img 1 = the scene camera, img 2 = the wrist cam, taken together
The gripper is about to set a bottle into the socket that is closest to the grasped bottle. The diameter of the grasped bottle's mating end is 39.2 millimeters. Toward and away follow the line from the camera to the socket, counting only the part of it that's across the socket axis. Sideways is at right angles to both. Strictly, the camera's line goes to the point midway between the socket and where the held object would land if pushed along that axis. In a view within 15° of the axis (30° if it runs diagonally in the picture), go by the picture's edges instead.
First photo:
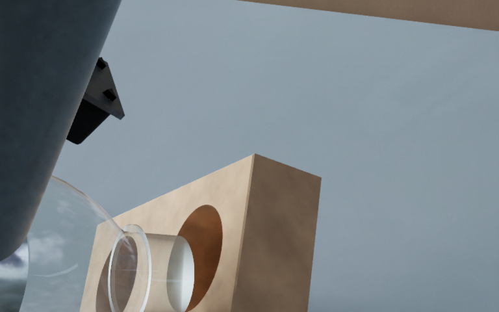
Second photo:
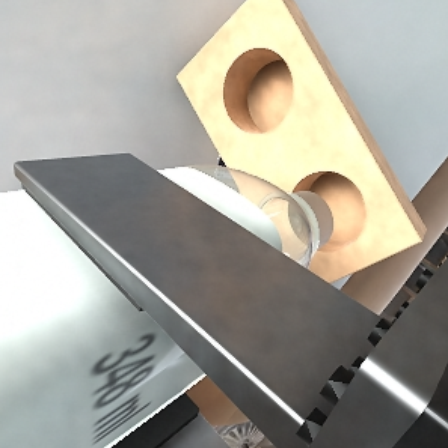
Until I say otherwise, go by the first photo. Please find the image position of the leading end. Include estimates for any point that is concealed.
(175, 276)

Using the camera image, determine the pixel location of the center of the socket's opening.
(193, 258)

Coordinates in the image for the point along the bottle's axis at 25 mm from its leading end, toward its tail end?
(116, 274)

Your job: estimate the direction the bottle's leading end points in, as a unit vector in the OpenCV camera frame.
[0.86, 0.11, 0.50]

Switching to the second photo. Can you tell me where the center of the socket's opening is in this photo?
(325, 212)

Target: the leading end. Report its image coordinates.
(306, 220)

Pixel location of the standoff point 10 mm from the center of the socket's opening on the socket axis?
(318, 215)

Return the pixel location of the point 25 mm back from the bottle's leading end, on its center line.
(279, 232)

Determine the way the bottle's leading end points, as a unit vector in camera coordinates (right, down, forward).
[0.59, -0.26, 0.77]

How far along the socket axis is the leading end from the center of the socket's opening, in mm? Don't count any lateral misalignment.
6.0 mm

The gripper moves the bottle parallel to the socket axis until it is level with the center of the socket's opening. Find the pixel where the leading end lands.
(310, 218)

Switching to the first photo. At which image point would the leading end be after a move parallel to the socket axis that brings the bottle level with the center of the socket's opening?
(188, 280)

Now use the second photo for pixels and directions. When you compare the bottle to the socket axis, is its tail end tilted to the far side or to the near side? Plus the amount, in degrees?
11.2° to the far side

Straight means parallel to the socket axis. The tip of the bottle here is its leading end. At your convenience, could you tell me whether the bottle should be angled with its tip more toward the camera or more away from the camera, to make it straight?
Away

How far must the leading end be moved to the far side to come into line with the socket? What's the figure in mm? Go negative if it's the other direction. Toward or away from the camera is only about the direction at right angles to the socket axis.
-9.2

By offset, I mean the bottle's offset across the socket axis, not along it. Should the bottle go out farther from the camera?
No

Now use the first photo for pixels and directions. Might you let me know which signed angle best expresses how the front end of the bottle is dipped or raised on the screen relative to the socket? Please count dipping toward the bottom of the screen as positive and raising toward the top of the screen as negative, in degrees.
-11.1°

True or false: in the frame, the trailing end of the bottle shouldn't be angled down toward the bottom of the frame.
True
